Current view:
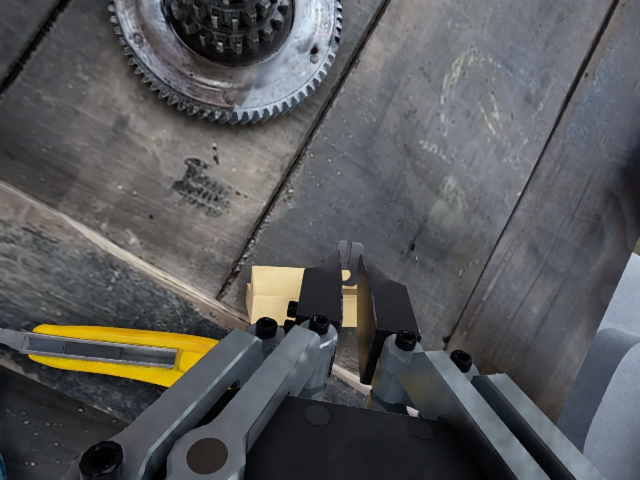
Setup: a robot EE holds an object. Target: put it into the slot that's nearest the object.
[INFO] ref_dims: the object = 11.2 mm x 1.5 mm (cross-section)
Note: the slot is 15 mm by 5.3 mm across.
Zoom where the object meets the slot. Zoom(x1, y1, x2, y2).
zoom(290, 220, 390, 320)
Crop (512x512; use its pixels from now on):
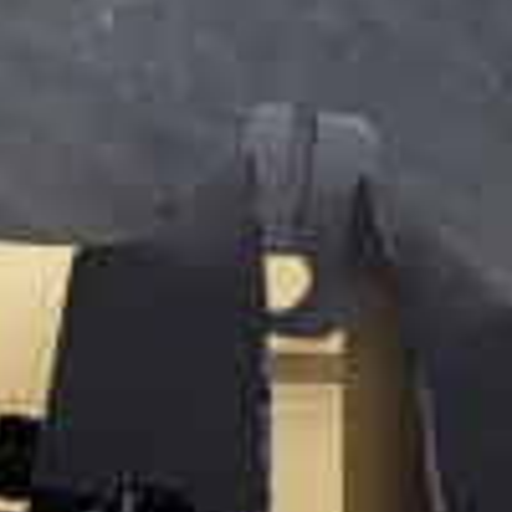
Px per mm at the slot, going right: 12.1
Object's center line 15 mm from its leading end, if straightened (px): (301, 165)
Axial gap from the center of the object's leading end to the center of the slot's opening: 3.0 mm
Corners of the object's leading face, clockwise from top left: (207, 318), (335, 339), (336, 346), (207, 325)
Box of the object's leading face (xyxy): [207, 318, 336, 346]
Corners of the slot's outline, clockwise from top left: (183, 346), (356, 353), (373, 385), (195, 378)
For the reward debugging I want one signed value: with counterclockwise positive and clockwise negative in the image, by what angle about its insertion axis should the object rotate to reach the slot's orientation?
12°
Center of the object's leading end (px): (271, 332)
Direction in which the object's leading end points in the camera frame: [-0.16, 0.95, 0.26]
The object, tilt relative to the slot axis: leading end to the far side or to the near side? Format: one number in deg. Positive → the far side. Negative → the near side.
-6
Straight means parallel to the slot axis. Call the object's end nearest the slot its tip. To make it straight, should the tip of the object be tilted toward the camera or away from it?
The tip should be tilted 6° away from the camera.
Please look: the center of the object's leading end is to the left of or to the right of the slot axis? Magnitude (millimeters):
Left, 1.0 mm
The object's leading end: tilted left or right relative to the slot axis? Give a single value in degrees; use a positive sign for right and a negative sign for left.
-1
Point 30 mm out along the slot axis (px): (340, 25)
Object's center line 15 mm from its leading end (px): (304, 160)
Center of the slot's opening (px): (278, 366)
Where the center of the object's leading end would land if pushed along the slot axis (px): (265, 365)
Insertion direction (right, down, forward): [-0.14, 0.92, 0.36]
